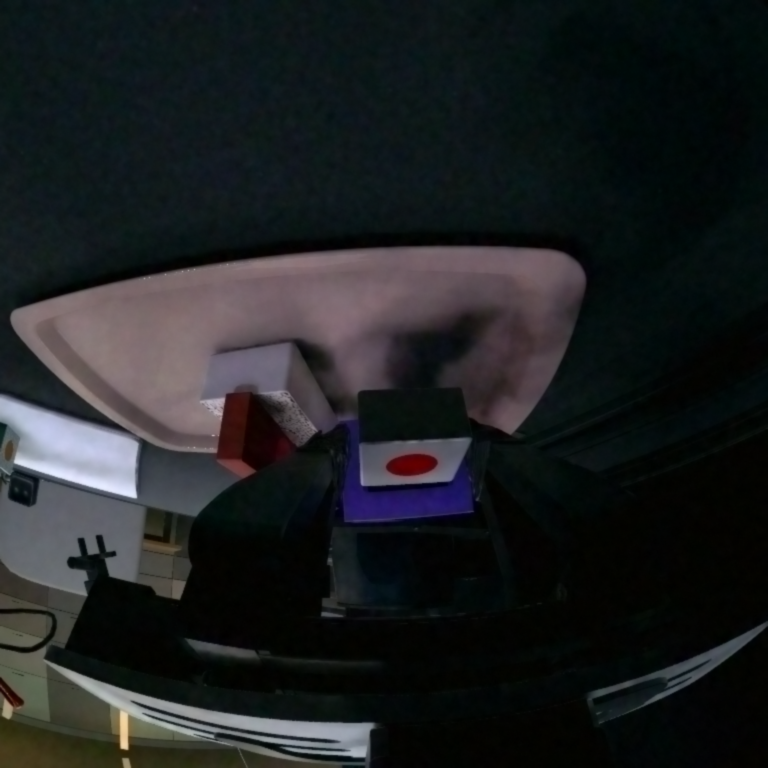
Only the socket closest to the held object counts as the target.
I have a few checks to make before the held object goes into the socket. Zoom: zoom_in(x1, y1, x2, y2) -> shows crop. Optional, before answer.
zoom_in(300, 350, 500, 550)
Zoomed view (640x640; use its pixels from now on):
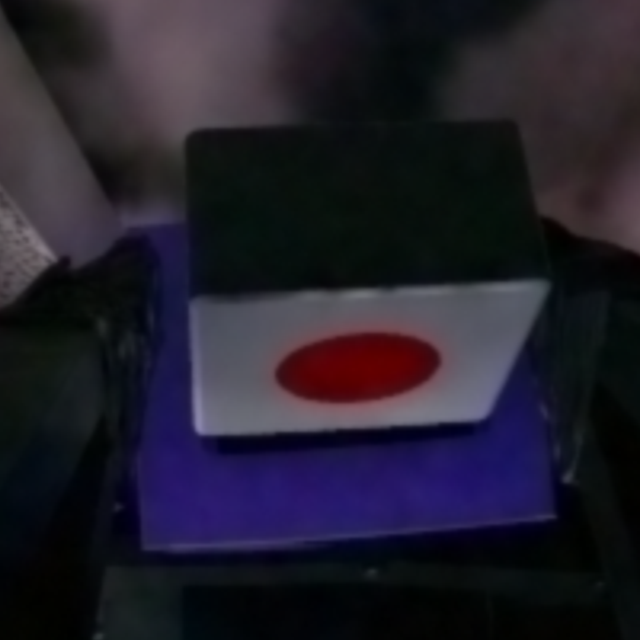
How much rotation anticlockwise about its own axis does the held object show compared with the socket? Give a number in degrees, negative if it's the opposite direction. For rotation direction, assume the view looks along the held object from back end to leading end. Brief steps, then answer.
Across its leading end, its midline runs from (192, 365) to (478, 350)
Matched to the socket, that would run from (192, 365) to (478, 350)
So it's rolled about 0°
So: 0
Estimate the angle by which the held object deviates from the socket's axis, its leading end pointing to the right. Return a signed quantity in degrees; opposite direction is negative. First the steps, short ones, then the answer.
Leading end at (337, 359)
30 mm back along its center line: (353, 236)
If it were straight, that would be at (335, 334)
The difference has a component of 19.5 px to the right
At about 9.45 px/mm, that's 19.5 / 9.45 = 2.1 mm
Its back end leans asin(2.1 / 30) = 4° that way, so its leading end points to the left
So: -4
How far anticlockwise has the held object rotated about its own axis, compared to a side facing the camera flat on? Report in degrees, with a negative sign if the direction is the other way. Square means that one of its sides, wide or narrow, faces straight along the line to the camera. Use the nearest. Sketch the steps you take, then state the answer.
Across its leading end, its midline runs from (192, 365) to (478, 350)
Square to the camera, that would run from (194, 339) to (479, 377)
So it's rolled about 12° anticlockwise
So: 12
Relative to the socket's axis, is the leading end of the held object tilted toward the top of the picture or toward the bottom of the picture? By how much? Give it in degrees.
Down, 21°
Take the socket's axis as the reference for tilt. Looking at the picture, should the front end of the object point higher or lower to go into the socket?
higher
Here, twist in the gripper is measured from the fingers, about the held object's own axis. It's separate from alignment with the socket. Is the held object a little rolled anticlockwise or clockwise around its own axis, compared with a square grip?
Anticlockwise
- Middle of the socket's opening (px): (340, 365)
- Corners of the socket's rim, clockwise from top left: (192, 295), (476, 273), (491, 434), (201, 457)
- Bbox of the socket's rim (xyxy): [192, 273, 491, 457]
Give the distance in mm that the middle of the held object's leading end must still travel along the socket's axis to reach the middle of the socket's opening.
Can't tell exactly when looking along the axis: about 2 to 20 mm. A side view would help.
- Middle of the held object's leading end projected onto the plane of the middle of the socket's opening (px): (337, 363)
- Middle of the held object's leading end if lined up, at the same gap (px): (340, 362)
